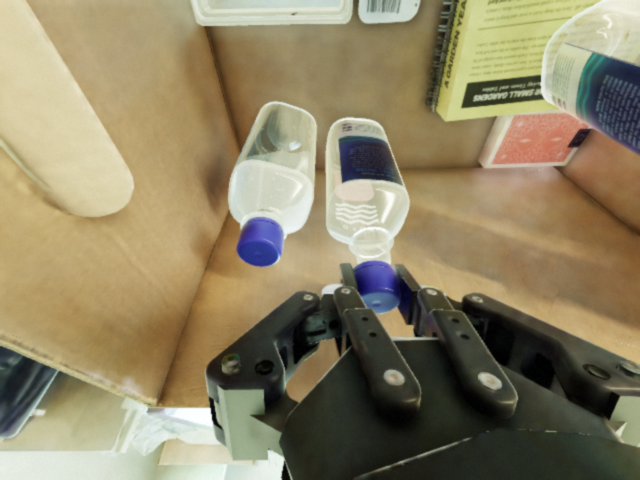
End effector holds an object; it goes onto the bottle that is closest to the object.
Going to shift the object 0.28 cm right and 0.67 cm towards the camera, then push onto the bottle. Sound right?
No. That move goes the wrong way. Move the object 0.28 cm right and 0.67 cm away from the camera. Then guide it straight on.
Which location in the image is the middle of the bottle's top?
(374, 263)
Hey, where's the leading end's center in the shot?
(371, 273)
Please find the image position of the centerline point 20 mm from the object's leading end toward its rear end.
(376, 301)
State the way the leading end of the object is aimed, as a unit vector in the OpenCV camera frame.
[0.02, -0.71, 0.70]
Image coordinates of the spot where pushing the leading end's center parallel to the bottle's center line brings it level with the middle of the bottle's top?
(369, 257)
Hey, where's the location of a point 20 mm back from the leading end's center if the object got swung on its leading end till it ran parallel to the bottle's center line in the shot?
(376, 301)
